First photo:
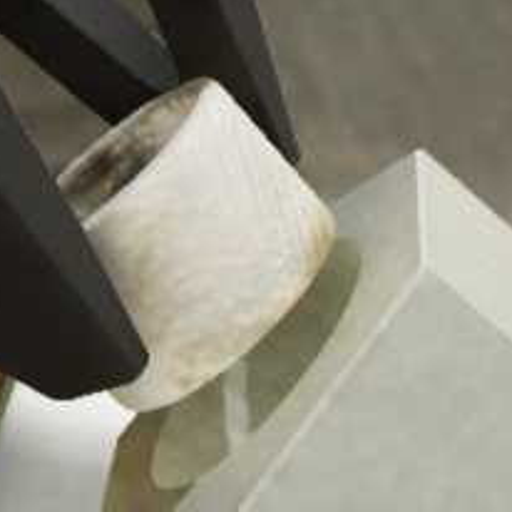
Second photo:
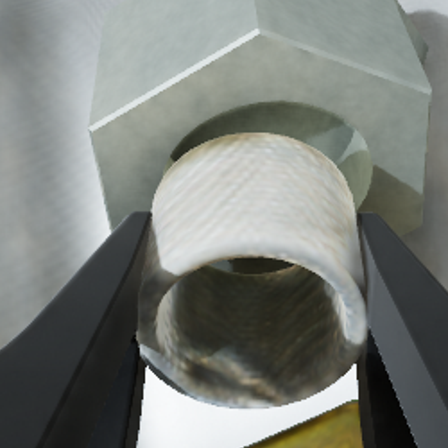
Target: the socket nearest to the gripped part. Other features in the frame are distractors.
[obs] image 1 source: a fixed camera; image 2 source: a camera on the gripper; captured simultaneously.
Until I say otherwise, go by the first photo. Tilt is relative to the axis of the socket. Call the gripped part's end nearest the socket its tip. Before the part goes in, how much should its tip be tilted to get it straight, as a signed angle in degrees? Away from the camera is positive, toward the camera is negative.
-2°
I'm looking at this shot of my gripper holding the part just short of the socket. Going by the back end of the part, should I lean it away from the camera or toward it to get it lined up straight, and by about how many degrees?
Away from the camera, 2°
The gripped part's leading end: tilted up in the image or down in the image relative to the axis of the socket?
Down
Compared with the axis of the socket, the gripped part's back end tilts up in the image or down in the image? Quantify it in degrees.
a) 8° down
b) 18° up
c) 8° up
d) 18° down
c
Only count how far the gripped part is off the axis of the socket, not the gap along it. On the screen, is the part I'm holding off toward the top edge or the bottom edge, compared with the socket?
top
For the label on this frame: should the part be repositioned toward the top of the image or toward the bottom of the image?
Bottom
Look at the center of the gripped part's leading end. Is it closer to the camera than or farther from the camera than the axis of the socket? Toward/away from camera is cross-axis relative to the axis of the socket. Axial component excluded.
Farther
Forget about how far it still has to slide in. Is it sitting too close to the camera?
No
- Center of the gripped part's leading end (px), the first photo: x=229, y=311
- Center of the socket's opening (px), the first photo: x=255, y=359
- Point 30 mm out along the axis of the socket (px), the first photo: x=37, y=176
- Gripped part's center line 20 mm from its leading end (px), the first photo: x=104, y=172
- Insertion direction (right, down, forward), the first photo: [0.72, 0.66, 0.21]
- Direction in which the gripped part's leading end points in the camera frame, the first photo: [0.62, 0.75, 0.22]
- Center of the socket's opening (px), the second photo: x=268, y=182
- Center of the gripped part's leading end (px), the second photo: x=253, y=212
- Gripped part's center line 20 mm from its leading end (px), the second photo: x=251, y=330
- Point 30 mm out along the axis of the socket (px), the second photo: x=293, y=375
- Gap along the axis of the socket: 5.0 mm
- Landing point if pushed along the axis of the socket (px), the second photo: x=250, y=185
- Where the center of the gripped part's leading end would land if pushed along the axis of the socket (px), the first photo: x=264, y=340
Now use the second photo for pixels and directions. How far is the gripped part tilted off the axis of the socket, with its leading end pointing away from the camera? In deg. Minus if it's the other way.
6
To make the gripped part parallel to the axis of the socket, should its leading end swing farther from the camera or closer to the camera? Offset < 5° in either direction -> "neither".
Closer
